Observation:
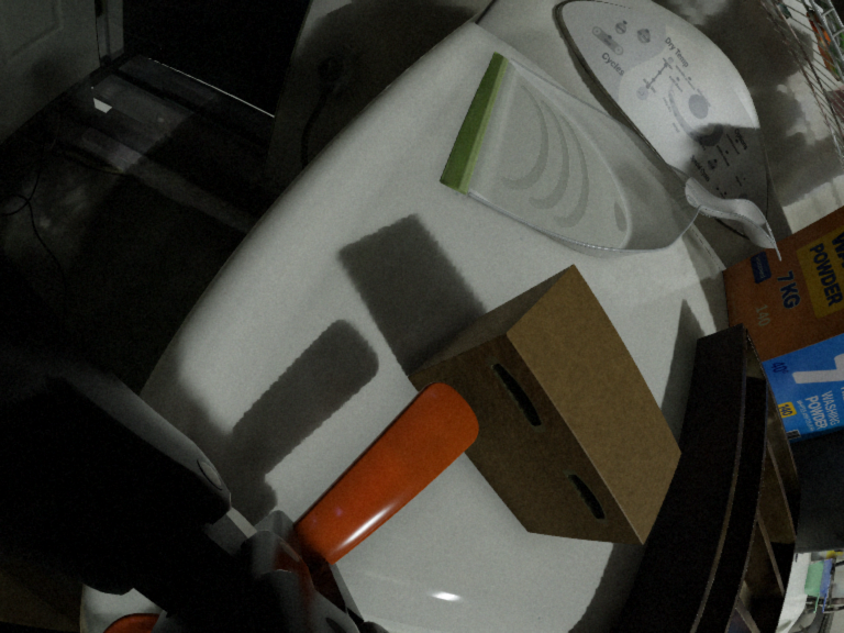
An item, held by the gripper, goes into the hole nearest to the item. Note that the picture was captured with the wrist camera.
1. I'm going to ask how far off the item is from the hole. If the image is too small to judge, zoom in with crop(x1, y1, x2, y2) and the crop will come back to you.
crop(250, 283, 600, 633)
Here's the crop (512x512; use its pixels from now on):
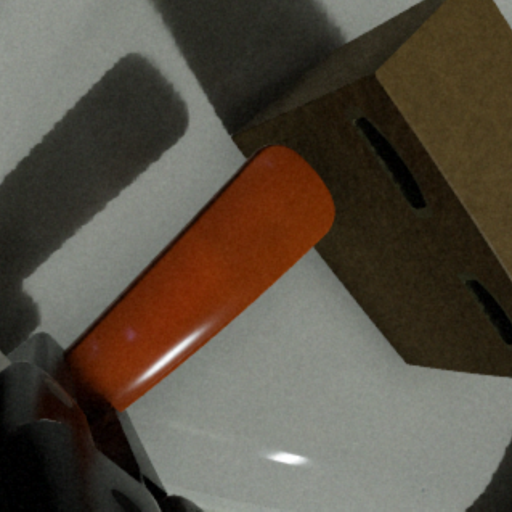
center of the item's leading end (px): [313, 171]
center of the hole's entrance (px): [393, 164]
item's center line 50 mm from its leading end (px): [132, 344]
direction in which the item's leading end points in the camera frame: [0.69, -0.57, 0.45]
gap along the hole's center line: 8 mm
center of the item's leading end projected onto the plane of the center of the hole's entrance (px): [336, 148]

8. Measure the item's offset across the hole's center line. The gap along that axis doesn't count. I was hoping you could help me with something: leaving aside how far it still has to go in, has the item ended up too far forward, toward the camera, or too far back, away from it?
back

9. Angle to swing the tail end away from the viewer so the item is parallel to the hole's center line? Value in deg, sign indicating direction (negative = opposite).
-8
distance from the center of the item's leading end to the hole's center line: 14 mm
